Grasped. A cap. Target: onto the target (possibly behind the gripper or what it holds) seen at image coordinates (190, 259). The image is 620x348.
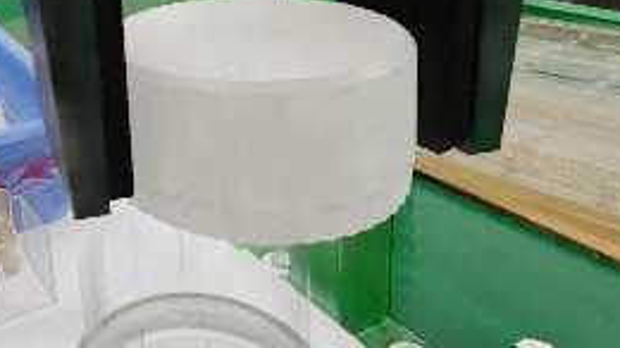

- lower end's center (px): (249, 161)
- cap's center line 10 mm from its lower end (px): (247, 91)
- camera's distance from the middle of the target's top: 10.4 cm
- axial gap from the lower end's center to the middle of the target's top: 16.8 mm
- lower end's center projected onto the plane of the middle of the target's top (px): (251, 268)
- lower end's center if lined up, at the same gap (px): (185, 155)
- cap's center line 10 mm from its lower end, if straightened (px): (247, 92)

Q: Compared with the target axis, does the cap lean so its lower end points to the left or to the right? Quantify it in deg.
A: 0°

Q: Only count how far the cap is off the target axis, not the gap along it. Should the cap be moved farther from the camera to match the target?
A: Yes

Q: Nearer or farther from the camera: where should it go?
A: farther

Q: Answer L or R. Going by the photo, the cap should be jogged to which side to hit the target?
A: L

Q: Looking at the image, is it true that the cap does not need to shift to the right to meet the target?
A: Yes
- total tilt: 1°
